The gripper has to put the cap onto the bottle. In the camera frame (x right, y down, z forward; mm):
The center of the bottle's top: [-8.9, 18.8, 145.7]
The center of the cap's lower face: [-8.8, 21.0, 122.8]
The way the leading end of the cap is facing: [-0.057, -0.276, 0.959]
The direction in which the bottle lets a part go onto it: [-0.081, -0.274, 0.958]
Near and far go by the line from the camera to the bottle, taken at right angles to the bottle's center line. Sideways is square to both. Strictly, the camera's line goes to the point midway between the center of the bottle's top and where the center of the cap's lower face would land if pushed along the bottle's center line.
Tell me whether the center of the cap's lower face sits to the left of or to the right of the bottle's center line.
Left
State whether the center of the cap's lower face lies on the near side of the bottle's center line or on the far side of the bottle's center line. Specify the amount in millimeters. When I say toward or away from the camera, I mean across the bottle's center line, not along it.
Near side, 4.2 mm
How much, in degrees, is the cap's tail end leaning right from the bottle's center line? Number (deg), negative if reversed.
-1
